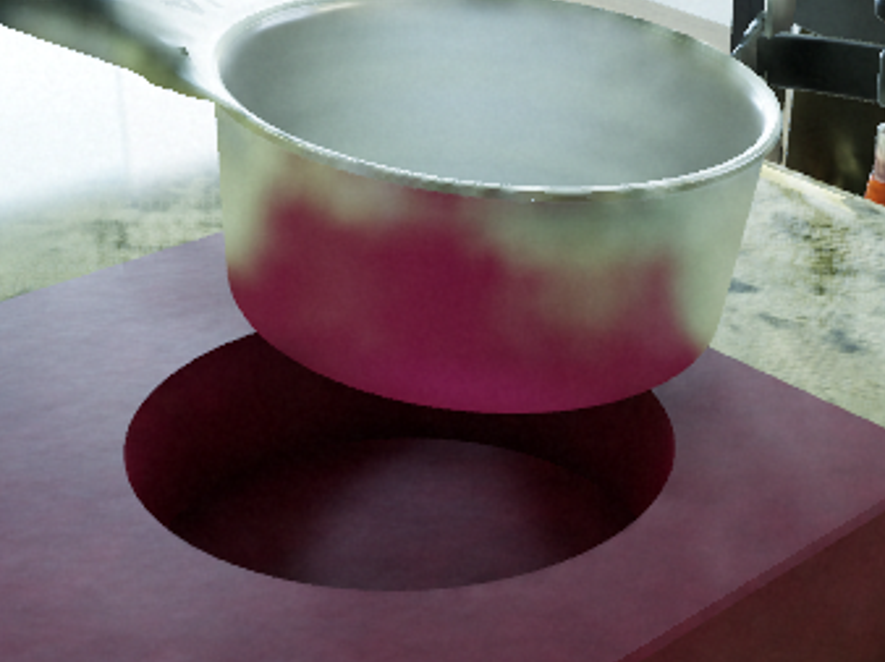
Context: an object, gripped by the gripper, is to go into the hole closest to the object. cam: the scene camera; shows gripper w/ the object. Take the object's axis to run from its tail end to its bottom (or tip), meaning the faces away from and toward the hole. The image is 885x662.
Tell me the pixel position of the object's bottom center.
(474, 297)

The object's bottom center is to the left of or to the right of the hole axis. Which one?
Right

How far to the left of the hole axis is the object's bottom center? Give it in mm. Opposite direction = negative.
-8

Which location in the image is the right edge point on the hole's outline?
(673, 430)

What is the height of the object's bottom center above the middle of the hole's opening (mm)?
8 mm

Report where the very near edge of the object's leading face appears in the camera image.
(479, 421)

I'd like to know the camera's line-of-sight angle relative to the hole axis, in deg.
60 degrees

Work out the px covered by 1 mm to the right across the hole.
9.5

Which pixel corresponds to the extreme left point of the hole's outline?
(126, 431)

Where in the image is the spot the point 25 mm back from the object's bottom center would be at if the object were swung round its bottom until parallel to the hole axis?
(476, 79)

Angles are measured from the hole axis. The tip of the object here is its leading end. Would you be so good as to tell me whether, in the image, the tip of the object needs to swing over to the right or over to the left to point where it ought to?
It needs to swing 4° over to the right.

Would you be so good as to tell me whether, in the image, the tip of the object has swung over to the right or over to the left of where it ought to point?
It has swung 4° over to the left.

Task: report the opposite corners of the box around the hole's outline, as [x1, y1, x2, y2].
[124, 310, 674, 591]

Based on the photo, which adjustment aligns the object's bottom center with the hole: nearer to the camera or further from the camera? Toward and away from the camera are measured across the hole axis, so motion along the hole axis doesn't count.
Nearer

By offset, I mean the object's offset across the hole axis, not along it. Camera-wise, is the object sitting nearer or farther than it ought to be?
farther

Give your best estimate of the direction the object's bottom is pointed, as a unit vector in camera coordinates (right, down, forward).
[-0.10, 0.85, 0.52]

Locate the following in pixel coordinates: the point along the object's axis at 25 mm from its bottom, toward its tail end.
(495, 81)

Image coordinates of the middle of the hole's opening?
(402, 431)

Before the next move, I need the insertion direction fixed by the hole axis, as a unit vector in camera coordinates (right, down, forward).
[-0.03, 0.86, 0.51]

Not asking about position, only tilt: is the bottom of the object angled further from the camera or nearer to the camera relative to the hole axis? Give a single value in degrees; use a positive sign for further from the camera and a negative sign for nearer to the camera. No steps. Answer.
1
